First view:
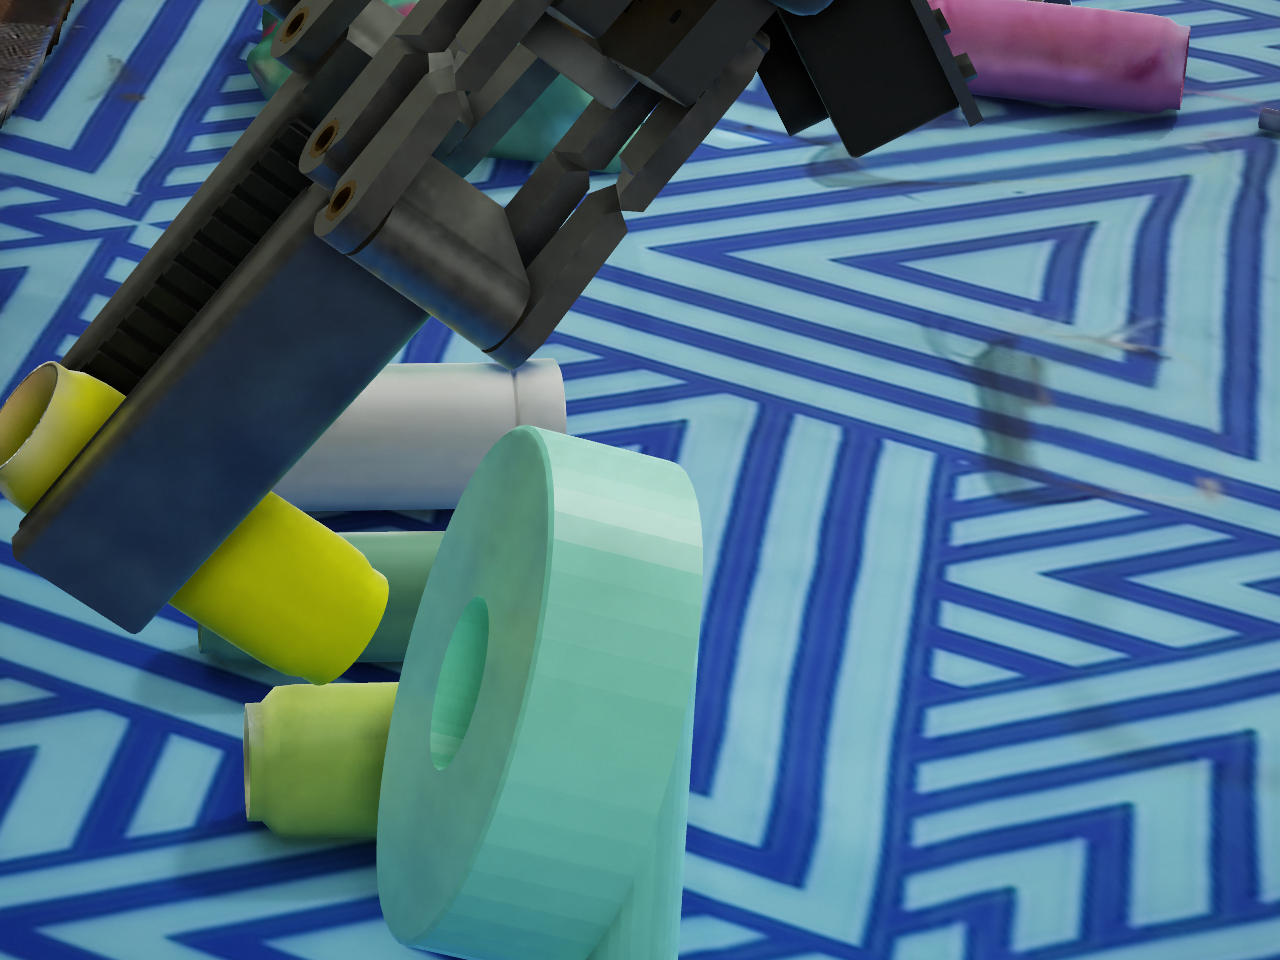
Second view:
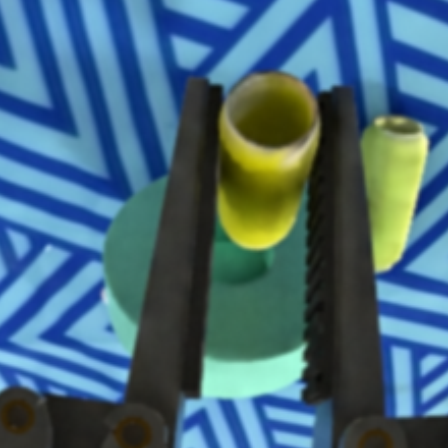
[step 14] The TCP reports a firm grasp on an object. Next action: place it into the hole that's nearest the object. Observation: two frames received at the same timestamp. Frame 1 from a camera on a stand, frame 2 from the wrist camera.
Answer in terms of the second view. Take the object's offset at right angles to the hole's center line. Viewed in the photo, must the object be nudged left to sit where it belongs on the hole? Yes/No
Yes
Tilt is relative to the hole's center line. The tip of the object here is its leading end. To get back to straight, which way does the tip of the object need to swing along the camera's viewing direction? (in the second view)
Toward the camera
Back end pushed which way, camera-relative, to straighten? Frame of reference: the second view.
Away from the camera.
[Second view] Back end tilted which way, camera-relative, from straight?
Toward the camera.
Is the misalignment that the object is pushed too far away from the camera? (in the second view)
No
